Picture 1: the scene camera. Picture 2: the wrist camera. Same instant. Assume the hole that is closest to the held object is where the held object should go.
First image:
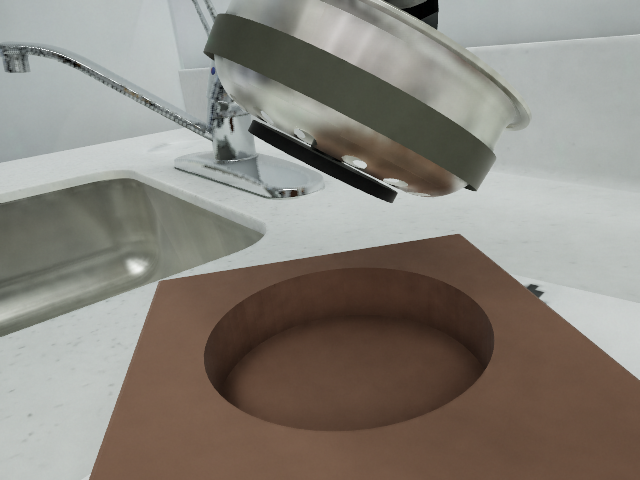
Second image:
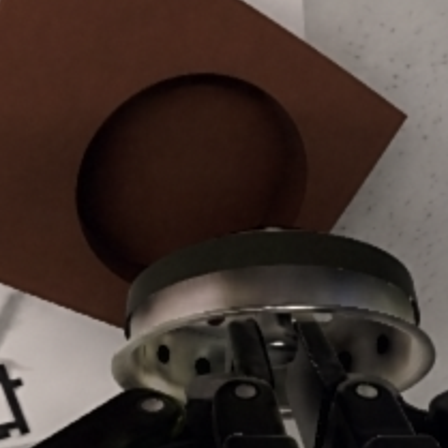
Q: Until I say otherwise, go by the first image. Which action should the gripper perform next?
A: Swing the held object's tail end 32° left and 10° towards the camera, pivoting on its leading end. Shift the held object 2.1 mm right and 9.4 mm towards the camera. Then guide it straight in.
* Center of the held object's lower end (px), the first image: (321, 166)
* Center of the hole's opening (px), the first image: (345, 328)
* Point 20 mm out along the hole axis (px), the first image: (339, 262)
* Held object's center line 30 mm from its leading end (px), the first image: (374, 58)
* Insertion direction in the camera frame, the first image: [0.10, 0.92, 0.37]
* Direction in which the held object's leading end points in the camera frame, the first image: [-0.44, 0.88, 0.18]
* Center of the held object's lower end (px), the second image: (269, 267)
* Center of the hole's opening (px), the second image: (196, 191)
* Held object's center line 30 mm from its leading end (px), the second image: (273, 371)
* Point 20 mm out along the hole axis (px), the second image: (214, 218)
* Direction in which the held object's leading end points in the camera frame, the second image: [0.04, -0.87, 0.49]
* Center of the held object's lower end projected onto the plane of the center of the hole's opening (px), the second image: (221, 201)
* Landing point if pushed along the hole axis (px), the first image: (336, 311)
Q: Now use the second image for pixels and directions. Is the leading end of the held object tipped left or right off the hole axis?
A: Right
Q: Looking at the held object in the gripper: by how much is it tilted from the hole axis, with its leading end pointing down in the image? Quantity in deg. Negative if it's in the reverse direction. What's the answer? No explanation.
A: -31
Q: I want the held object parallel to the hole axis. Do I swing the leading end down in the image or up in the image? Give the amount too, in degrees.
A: Down, 31°
